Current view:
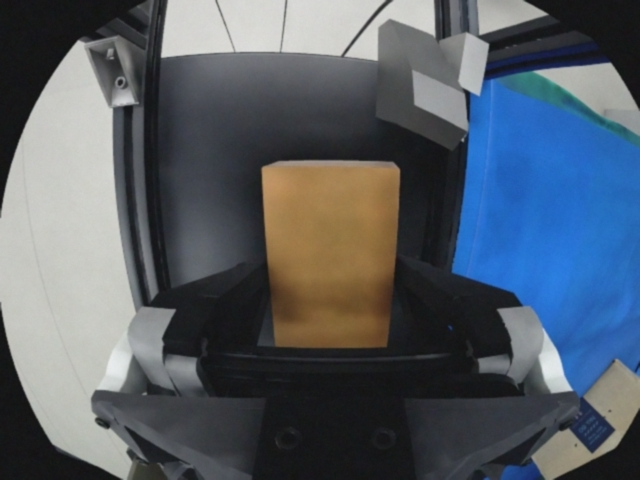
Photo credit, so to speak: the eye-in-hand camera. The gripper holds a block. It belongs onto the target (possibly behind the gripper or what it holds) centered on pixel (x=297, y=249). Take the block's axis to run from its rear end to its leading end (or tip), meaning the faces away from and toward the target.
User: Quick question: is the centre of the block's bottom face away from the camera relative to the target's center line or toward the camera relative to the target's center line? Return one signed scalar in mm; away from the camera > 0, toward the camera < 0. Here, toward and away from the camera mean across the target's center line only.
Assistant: 6.1
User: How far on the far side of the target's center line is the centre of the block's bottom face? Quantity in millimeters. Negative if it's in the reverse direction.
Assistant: 6.1
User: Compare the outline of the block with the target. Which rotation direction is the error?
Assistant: Counterclockwise
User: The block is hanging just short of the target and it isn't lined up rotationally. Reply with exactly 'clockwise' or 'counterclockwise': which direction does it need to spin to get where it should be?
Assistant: clockwise
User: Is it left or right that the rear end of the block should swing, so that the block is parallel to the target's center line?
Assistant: right
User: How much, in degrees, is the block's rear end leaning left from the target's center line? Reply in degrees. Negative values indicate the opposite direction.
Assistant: 9
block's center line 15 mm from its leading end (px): (335, 263)
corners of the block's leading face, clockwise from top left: (277, 161), (393, 161), (381, 328), (286, 327)
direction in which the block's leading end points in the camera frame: [0.03, -0.32, 0.95]
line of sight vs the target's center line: 20°
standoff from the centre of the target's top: 7.8 mm
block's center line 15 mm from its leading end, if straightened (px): (339, 263)
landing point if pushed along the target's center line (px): (333, 248)
